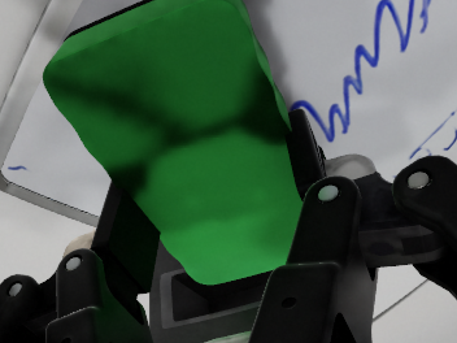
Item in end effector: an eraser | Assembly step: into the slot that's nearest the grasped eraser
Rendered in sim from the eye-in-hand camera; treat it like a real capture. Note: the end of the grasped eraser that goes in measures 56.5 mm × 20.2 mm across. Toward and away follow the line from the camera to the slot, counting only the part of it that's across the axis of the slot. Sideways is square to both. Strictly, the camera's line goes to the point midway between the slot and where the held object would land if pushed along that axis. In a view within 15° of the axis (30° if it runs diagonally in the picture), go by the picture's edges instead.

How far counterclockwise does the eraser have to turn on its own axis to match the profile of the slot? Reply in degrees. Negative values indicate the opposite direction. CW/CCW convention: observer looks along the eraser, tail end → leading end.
0
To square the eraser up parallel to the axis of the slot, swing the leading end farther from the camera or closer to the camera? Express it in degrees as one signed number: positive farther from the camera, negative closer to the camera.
4
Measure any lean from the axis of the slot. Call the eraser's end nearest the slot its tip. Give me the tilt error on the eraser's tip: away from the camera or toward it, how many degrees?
Toward the camera, 4°
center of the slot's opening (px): (234, 282)
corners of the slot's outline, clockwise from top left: (170, 275), (296, 236), (308, 285), (172, 322)
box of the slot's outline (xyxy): [170, 236, 308, 322]
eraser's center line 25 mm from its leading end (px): (242, 214)
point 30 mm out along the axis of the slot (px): (197, 253)
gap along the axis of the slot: 9.9 mm
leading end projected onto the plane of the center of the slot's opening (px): (276, 261)
